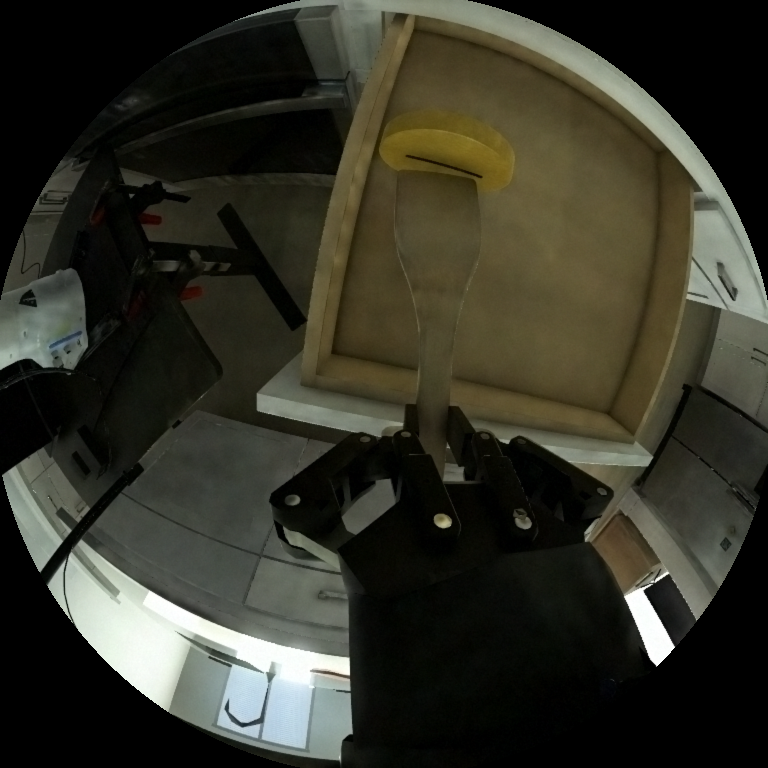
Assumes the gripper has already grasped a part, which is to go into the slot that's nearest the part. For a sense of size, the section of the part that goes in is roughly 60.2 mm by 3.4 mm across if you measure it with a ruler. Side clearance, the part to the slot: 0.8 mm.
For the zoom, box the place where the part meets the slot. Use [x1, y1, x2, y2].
[230, 60, 670, 500]
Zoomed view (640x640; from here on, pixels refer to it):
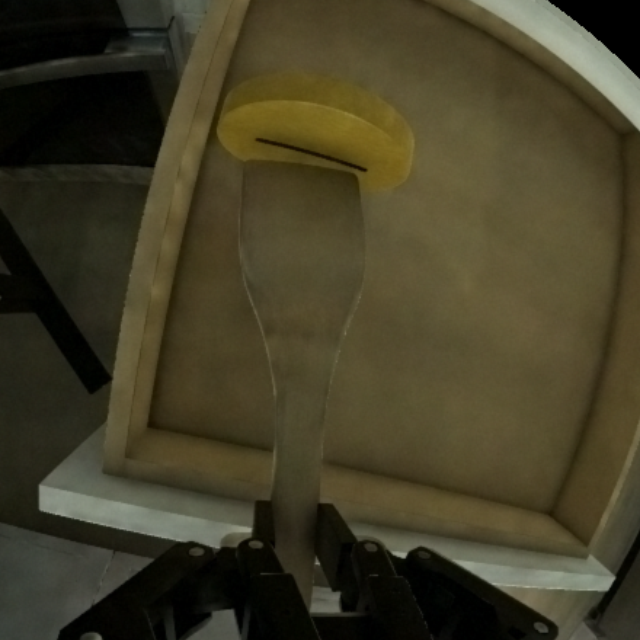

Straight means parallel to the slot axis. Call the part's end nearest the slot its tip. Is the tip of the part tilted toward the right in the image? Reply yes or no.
no

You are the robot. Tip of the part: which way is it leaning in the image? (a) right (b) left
b

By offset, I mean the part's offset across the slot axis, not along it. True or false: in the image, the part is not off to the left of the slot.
False

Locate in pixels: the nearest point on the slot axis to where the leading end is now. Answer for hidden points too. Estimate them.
(309, 168)

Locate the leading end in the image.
(301, 164)

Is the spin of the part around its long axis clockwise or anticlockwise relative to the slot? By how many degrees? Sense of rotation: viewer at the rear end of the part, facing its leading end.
anticlockwise, 1.8°

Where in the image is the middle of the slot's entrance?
(312, 153)

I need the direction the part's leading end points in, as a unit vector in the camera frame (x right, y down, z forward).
[0.05, -1.00, -0.08]

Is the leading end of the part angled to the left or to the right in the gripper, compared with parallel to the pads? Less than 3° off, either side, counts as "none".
none

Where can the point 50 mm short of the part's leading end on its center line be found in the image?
(303, 241)

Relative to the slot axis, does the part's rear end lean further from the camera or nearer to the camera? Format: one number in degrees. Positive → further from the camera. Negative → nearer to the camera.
-16.8

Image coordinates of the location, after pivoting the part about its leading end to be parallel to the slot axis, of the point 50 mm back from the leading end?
(282, 248)
